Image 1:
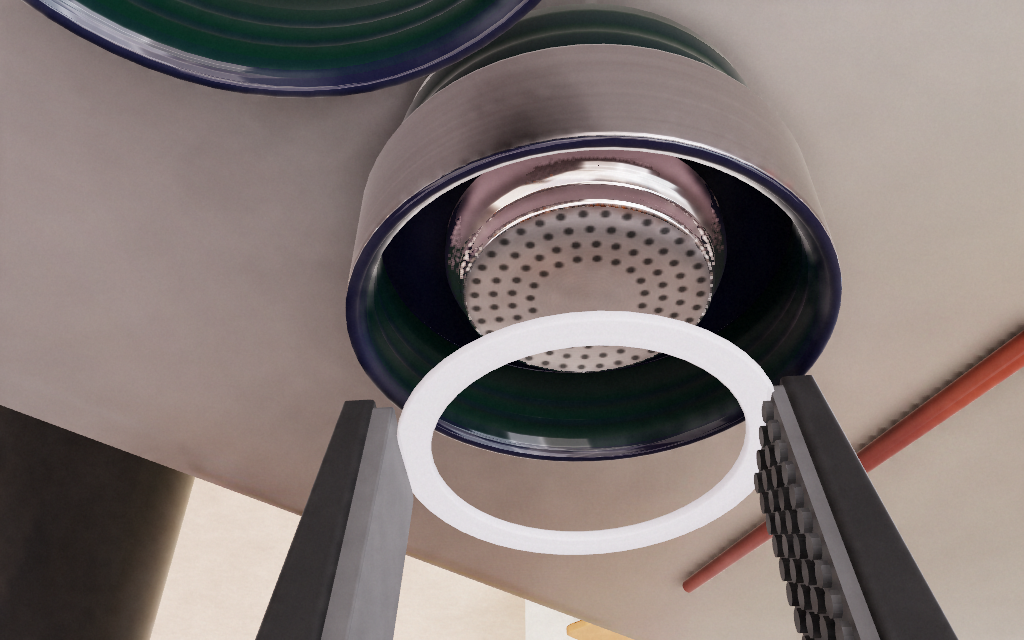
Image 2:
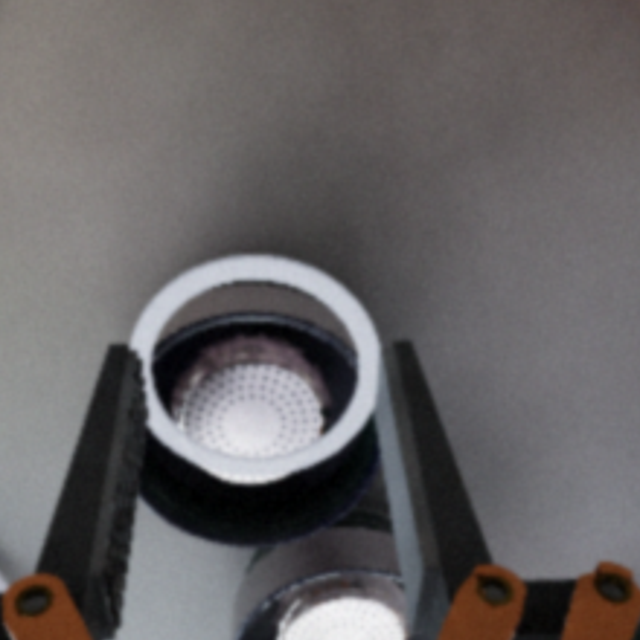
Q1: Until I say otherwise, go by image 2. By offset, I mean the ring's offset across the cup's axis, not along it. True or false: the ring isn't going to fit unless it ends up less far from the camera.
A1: False
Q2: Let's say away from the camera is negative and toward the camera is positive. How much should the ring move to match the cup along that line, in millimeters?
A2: -20.9 mm
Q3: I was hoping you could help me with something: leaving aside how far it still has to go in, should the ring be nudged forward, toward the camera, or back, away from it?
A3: back
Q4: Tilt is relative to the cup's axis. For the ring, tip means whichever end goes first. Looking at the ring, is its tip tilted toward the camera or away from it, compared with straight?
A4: toward
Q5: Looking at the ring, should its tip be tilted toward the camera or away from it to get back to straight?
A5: away
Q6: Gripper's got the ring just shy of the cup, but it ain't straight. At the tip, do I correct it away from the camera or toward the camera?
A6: Away
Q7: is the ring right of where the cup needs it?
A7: yes
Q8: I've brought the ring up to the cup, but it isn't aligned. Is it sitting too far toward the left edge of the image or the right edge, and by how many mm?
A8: The right edge, 1.1 mm
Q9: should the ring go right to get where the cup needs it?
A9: no
